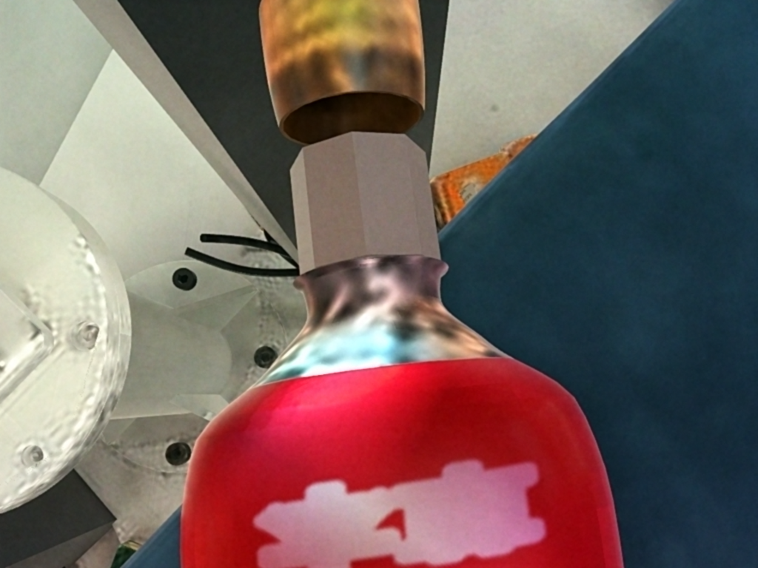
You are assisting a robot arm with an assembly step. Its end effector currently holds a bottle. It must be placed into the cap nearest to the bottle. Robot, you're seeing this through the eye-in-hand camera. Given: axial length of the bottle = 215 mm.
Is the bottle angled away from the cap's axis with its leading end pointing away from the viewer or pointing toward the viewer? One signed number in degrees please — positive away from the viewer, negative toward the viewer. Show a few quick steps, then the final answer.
If it were straight, the bottle would be seen about 71° from end-on
It's seen about 67° from end-on
Its back end leans 71 - 67 = 4° toward the viewer, so its leading end points away from the viewer
So: 4

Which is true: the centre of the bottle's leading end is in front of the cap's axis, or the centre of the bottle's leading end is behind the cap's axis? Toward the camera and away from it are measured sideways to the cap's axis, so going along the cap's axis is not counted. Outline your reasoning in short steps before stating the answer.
Leading end at (357, 160), cap at (352, 121)
Gap along the axis ≈ 8.9 mm
Pushed straight in, it lands at (352, 115)
Its miss has a component of 6.5 px toward the viewer
Scale that way ≈ 2.04 px/mm
Offset = 6.5 / 2.04 = 3.2 mm
So: In front

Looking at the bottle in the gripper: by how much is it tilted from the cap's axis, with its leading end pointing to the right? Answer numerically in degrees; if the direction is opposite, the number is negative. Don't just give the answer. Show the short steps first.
Leading end at (357, 160)
50 mm back along its center line: (389, 437)
If it were straight, that would be at (389, 437)
The difference has a component of 0.9 px to the left
At about 5.88 px/mm, that's 0.9 / 5.88 = 0.2 mm
Its back end leans asin(0.2 / 50) = 0° that way
So: 0

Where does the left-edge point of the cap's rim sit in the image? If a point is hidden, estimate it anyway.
(283, 129)

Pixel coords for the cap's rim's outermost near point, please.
(348, 93)

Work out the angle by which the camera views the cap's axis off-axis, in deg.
68

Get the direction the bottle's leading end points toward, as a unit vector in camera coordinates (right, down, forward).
[-0.11, -0.97, 0.23]
